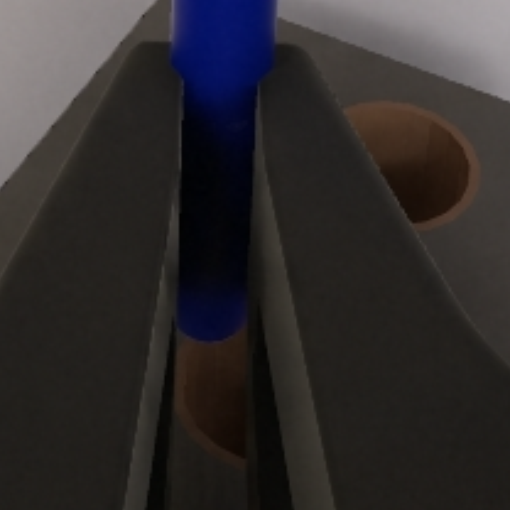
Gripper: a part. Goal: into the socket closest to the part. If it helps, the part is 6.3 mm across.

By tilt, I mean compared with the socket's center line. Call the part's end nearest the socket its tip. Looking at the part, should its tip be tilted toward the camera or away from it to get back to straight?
toward
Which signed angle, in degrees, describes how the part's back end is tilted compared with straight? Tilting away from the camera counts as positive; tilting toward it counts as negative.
-3.8°
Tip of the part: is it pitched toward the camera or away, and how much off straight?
Away, 3.8°
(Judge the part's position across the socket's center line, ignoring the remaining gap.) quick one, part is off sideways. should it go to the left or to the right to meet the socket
to the right
